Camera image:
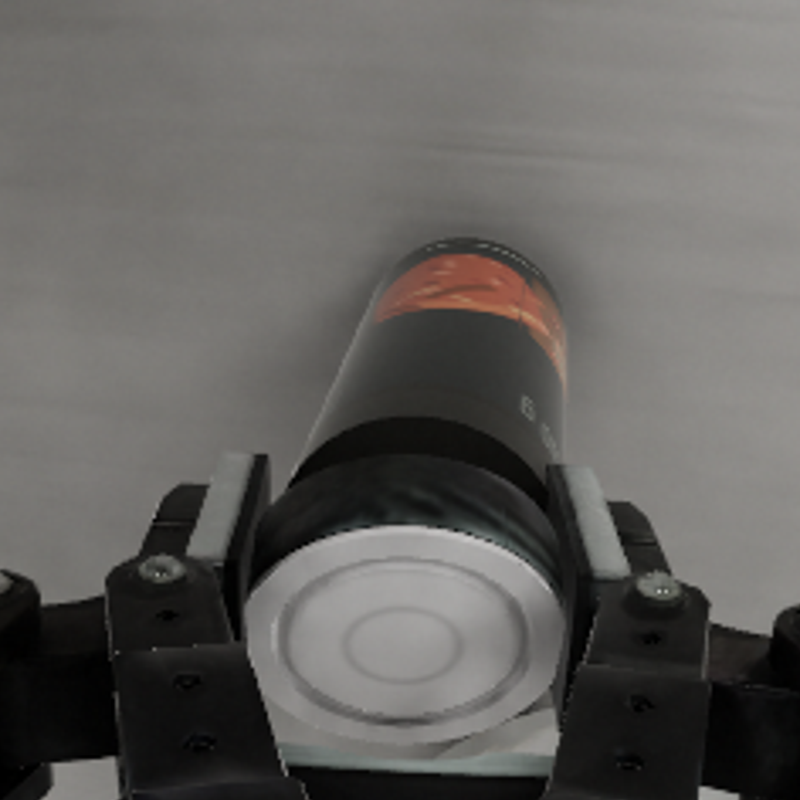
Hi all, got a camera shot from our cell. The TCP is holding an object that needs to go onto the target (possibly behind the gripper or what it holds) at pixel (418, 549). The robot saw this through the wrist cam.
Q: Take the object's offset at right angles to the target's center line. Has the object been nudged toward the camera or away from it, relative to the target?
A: Toward it
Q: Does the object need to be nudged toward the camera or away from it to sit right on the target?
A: Away from it
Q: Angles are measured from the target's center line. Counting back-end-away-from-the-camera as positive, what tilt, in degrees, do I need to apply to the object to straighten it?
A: -15 degrees
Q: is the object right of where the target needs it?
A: no
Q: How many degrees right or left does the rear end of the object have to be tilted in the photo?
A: 9° left.
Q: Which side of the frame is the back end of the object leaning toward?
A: Right
